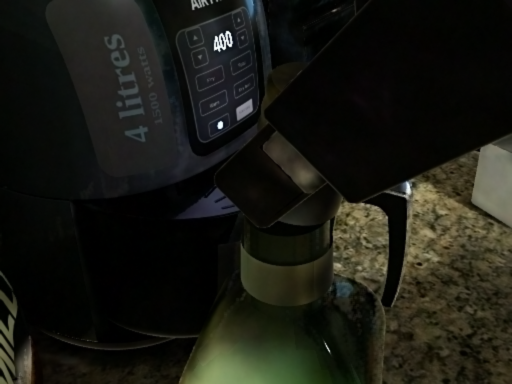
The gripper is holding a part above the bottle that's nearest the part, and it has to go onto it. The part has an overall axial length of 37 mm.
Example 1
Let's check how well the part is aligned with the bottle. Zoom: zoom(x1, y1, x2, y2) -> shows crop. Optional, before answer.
zoom(200, 140, 360, 300)
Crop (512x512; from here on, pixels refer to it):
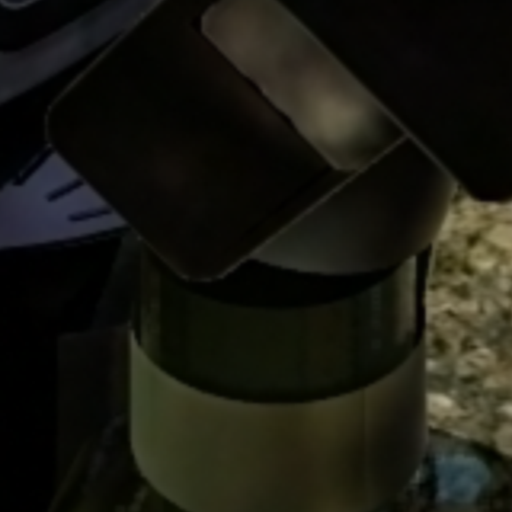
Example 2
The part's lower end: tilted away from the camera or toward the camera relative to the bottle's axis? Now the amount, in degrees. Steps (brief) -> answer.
If it were straight, the part would be seen about 58° from end-on
It's seen about 54° from end-on
Its back end leans 58 - 54 = 4° toward the camera, so its lower end points away from the camera
=> 4 degrees away
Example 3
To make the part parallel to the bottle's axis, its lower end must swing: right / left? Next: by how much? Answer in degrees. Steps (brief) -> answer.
Lower end at [294, 168]
10 mm back along its center line: [318, 85]
If it were straight, that would be at [294, 79]
The difference has a component of 24.2 px right
At about 10.6 px/mm, that's 24.2 / 10.6 = 2.3 mm
Its back end leans asin(2.3 / 10) = 13° that way, so its lower end points left
=> 13 degrees right
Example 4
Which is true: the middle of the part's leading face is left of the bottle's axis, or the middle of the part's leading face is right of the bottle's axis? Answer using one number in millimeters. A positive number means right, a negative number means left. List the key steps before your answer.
Lower end at [294, 168], bottle at [276, 227]
Gap along the axis ≈ 7.2 mm
Pushed straight on, it lands at [294, 230]
Its miss has a component of 18.1 px right
Scale that way ≈ 10.02 px/mm
Offset = 18.1 / 10.02 = 1.8 mm
=> 1.8
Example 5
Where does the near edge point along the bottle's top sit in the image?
[276, 309]
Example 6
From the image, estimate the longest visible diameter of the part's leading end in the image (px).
316
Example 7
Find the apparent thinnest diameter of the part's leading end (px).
184
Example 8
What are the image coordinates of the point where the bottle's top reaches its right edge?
[415, 226]
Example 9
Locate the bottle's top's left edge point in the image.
[138, 227]
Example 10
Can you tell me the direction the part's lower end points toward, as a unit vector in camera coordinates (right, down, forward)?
[-0.19, 0.78, 0.60]
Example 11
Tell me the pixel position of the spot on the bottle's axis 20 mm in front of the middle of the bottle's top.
[275, 50]
